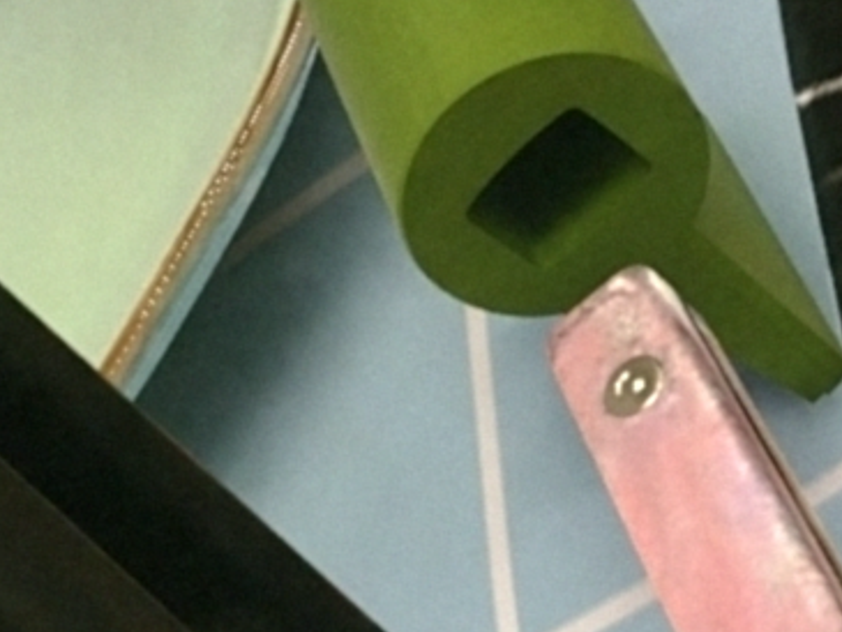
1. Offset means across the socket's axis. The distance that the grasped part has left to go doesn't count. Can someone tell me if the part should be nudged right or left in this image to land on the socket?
It should be nudged right.

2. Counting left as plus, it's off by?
1 mm

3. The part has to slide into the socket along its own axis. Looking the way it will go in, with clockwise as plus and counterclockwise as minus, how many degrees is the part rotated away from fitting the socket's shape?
+6°
